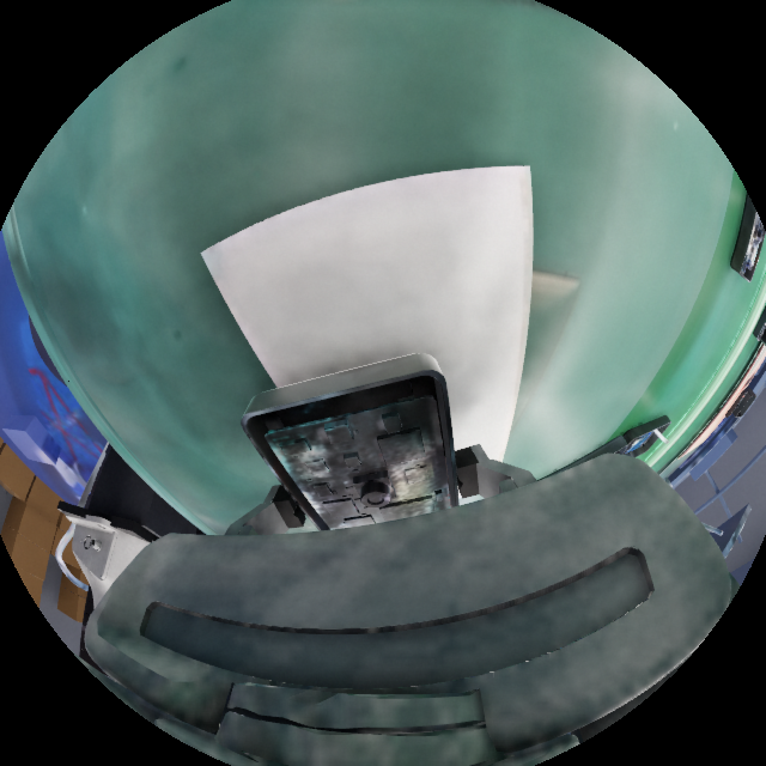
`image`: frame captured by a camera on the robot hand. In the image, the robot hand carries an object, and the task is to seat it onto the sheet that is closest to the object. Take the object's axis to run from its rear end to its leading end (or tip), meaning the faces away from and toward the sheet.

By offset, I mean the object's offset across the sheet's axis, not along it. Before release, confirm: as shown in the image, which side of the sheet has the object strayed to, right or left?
Left
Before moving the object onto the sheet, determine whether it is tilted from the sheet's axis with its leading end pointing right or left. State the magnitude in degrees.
right, 2.4 degrees
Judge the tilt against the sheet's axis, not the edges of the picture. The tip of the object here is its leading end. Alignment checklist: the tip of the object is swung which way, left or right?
right
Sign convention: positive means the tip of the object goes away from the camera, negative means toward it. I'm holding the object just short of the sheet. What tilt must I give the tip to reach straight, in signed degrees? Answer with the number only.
-11.1
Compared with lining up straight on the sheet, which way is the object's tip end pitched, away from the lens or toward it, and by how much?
Away from the lens, 11.1°
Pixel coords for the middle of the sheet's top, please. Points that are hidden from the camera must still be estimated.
[421, 428]
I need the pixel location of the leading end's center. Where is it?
[374, 472]
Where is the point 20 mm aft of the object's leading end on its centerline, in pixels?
[376, 504]
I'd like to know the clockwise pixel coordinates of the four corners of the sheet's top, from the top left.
[198, 249], [530, 165], [497, 486], [373, 519]
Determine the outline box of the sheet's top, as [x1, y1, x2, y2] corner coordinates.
[198, 165, 530, 519]
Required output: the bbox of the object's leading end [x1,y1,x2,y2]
[250, 347, 453, 534]
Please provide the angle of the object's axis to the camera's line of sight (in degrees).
49.8 degrees
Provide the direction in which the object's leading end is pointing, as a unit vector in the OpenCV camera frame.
[-0.07, -0.53, 0.85]
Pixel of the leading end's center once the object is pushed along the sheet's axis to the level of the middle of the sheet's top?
[369, 437]
